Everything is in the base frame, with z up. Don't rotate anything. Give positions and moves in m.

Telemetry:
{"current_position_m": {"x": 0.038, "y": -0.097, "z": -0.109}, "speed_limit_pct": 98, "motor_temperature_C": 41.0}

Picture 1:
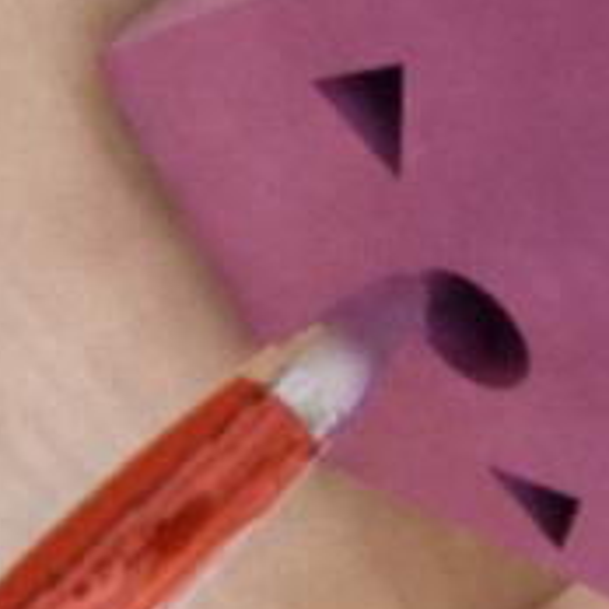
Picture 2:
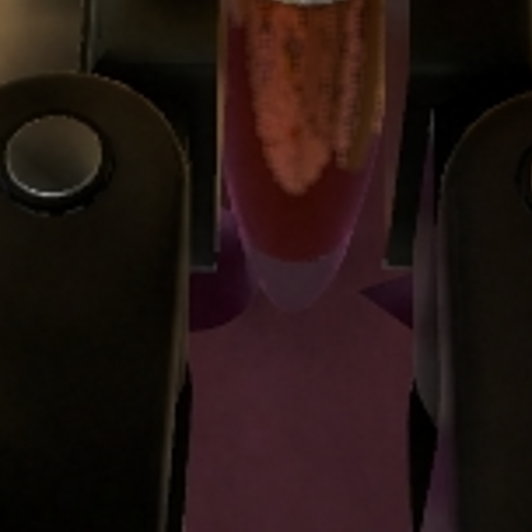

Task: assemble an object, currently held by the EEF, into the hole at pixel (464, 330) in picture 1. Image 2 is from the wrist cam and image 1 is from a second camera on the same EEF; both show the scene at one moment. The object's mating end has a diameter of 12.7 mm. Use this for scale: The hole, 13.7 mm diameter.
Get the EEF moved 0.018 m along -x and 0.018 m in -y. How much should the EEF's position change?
{"x": -0.018, "y": -0.018, "z": 0.000}
